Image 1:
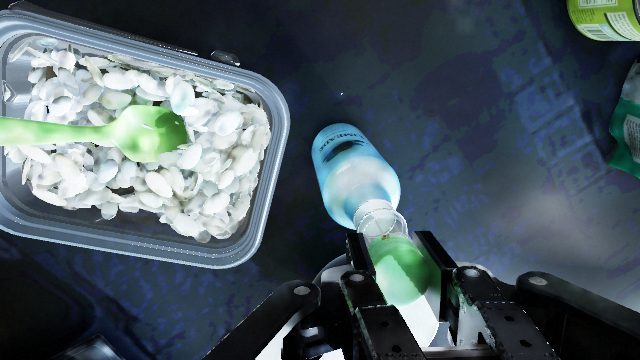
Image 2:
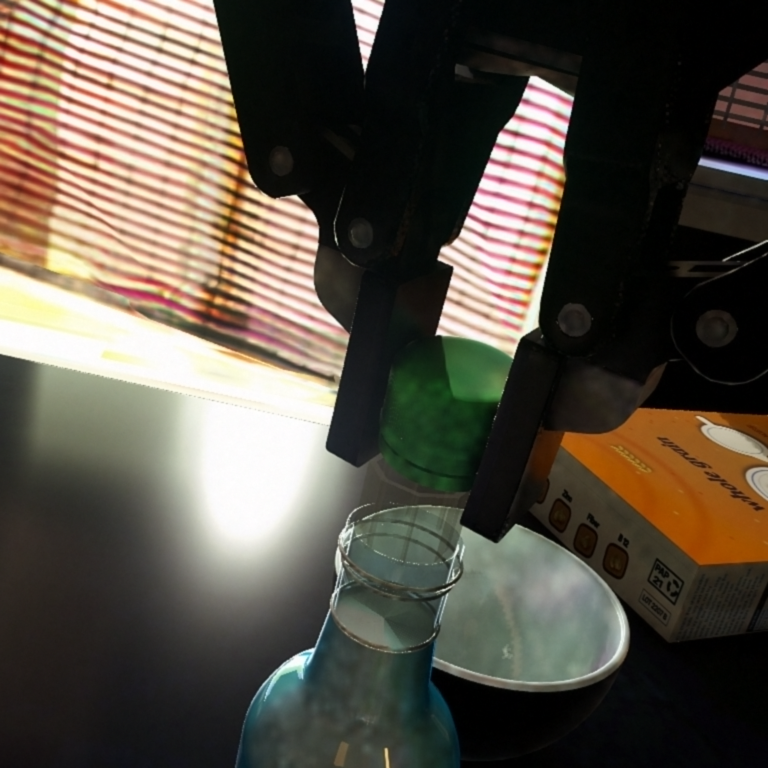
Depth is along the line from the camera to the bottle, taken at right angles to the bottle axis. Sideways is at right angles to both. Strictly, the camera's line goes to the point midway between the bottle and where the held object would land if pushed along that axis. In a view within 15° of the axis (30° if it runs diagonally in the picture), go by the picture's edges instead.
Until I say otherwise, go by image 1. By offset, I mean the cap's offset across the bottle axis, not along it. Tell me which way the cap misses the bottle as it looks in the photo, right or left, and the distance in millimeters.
Left, 2.8 millimeters
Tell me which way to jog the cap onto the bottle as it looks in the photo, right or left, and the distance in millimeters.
Right, 2.8 millimeters
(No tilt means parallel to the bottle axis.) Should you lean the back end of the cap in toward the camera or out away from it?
away
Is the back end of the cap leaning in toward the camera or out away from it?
toward
